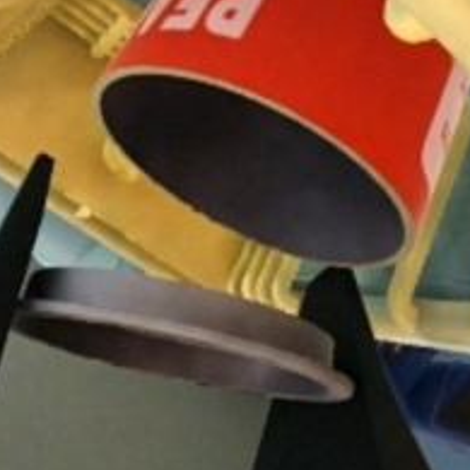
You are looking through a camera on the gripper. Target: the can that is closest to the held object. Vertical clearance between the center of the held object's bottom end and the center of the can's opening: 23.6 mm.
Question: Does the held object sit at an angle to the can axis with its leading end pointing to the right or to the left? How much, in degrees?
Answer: 15° left
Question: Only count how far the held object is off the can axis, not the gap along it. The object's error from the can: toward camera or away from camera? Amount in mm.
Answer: Away from camera, 18.2 mm.
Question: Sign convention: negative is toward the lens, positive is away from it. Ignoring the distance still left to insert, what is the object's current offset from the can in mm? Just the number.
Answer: 18.2
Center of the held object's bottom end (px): x=181, y=315
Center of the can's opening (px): x=244, y=178
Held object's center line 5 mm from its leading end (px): x=175, y=342
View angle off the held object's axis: 80°
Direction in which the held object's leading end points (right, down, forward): [0.20, -0.88, 0.42]
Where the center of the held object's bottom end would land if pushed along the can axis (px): x=235, y=210
